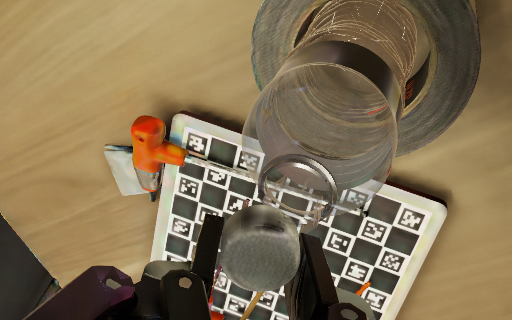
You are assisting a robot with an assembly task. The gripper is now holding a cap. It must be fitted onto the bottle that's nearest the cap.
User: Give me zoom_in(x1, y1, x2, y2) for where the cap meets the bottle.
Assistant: zoom_in(190, 140, 340, 290)
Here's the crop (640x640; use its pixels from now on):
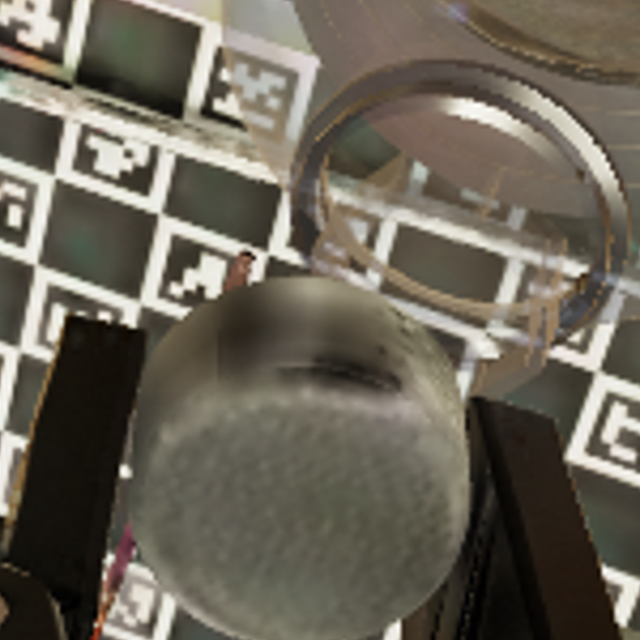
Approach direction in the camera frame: [0.27, -0.47, 0.84]
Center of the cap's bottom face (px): (299, 421)
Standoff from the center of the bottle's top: 17.9 mm

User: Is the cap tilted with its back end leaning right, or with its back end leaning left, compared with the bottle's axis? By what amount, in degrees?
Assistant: 14.1° right

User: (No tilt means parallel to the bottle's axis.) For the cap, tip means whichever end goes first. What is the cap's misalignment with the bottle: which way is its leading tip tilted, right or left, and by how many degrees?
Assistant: Left, 14.1 degrees
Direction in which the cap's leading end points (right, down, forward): [0.01, -0.47, 0.88]

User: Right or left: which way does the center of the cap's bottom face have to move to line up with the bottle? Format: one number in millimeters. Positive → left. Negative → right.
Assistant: -5.9
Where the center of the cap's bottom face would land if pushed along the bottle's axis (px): (356, 296)
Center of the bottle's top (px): (428, 311)

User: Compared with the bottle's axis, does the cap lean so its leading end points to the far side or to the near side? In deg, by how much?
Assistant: 6.3° to the far side

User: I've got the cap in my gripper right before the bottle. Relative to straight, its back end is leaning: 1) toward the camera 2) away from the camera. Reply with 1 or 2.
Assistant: 1
